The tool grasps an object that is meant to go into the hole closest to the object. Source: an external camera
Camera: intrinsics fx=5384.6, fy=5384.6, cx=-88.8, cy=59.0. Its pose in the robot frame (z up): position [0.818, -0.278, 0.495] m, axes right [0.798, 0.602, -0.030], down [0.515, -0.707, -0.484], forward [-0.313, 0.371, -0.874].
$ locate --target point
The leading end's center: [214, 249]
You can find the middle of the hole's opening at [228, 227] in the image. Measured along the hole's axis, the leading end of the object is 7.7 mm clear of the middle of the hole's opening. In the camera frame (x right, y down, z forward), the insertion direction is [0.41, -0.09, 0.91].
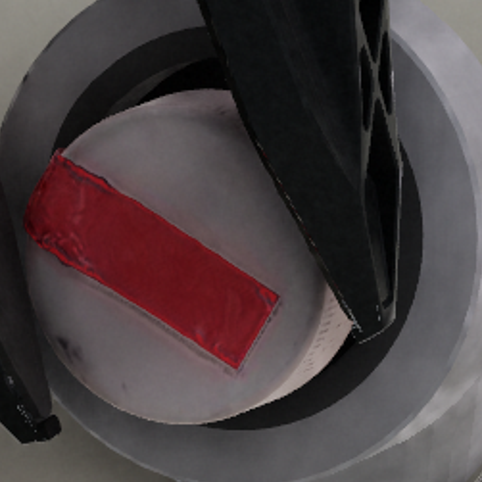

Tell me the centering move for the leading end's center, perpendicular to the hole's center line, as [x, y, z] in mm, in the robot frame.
[-1.8, 0.7, 0.6]
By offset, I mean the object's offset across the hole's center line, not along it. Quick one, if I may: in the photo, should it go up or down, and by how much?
Up, 2.0 mm
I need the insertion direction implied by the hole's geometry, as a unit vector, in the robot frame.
[0.00, 0.65, -0.76]
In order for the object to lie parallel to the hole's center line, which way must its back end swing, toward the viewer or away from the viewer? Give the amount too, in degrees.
0°
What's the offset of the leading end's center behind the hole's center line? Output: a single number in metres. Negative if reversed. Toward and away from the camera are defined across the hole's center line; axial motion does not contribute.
-0.0005
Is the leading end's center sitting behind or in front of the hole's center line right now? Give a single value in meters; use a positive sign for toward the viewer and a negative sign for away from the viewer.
0.0005
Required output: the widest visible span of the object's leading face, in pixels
323 px
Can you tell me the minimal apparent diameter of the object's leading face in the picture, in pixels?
297 px
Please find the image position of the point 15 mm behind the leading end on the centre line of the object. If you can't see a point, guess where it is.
[169, 266]
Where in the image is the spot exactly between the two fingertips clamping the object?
[207, 386]
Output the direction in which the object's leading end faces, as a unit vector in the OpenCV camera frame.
[0.41, -0.10, 0.91]
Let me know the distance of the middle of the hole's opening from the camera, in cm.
66.2 cm
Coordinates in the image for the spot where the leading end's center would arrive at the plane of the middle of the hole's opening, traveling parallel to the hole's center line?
[237, 241]
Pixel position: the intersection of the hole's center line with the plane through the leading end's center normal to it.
[205, 235]
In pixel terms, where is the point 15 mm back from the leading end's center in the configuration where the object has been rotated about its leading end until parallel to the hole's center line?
[169, 264]
